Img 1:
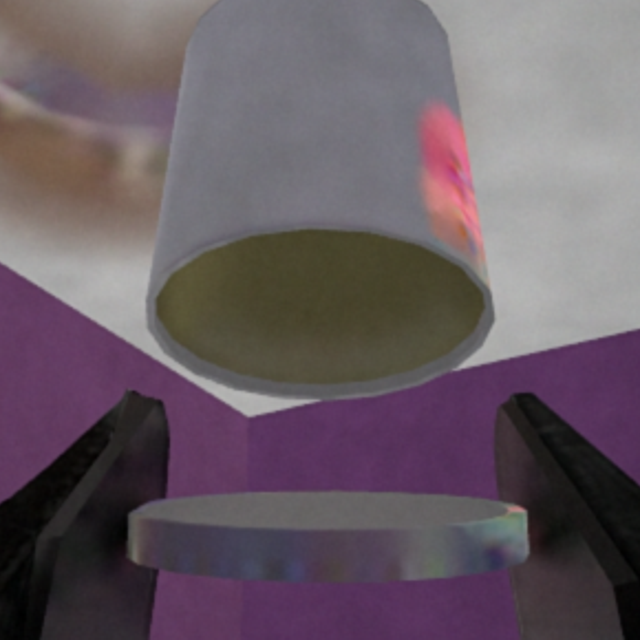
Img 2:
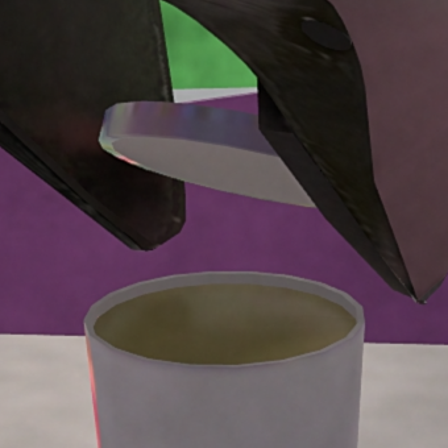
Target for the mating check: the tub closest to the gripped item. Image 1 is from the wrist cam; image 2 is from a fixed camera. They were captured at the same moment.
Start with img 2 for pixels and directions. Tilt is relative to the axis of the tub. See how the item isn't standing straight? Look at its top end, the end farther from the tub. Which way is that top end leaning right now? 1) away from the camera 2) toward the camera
1
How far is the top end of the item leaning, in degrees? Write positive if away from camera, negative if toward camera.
+22°
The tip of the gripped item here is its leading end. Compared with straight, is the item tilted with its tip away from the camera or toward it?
It's tilted with its tip toward the camera.
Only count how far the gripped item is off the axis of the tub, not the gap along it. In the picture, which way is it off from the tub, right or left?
right
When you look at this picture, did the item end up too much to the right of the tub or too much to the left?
right
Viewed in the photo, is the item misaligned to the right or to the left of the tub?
Right
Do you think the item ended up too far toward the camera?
No
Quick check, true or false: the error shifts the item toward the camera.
False
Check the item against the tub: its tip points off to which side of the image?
Left
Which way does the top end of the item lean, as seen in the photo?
Right
